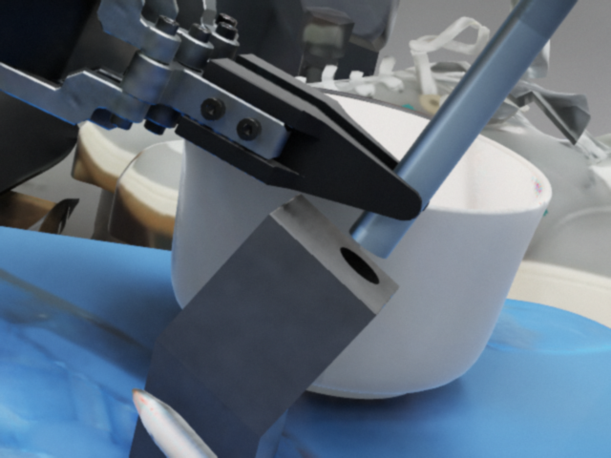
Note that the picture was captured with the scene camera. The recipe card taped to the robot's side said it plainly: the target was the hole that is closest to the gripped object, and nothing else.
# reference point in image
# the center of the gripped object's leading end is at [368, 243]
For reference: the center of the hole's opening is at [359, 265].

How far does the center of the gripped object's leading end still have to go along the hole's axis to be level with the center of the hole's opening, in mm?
5.5 mm
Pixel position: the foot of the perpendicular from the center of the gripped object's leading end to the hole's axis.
[374, 249]
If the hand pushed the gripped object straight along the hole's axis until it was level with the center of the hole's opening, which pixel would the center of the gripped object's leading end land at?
[353, 259]
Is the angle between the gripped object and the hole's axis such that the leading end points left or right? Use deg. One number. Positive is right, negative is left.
6
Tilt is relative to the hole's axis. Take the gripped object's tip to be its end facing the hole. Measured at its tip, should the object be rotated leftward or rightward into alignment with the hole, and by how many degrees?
Leftward, 6°
